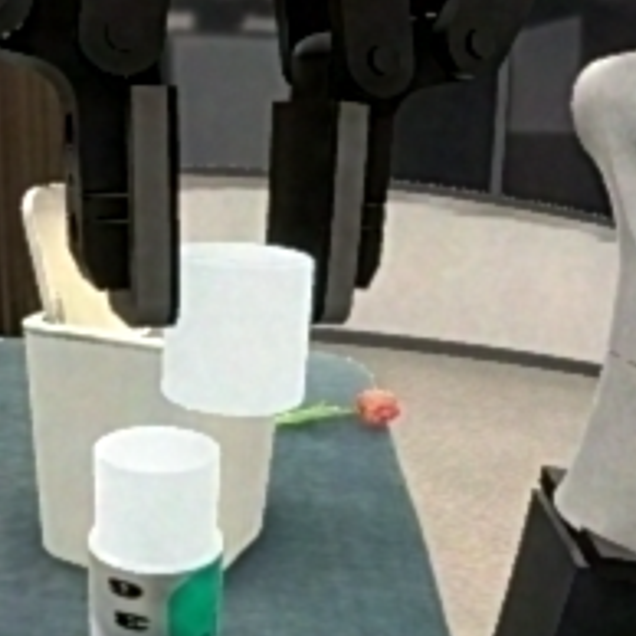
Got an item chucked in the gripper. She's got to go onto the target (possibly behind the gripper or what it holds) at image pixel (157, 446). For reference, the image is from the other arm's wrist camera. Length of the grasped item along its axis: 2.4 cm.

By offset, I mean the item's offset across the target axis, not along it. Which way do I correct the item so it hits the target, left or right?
left
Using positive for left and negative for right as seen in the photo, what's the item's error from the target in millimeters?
-12 mm
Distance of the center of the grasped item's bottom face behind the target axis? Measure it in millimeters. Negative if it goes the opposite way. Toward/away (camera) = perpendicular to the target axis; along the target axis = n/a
9
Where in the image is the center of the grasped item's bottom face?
(232,392)
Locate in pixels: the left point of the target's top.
(93,444)
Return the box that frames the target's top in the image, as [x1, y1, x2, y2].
[93, 424, 220, 472]
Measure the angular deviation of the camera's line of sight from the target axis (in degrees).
67.9
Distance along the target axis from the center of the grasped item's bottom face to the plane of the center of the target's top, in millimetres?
7 mm
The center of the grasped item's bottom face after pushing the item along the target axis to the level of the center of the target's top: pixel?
(230,429)
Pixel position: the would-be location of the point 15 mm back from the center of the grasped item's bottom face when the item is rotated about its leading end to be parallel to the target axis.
(236,305)
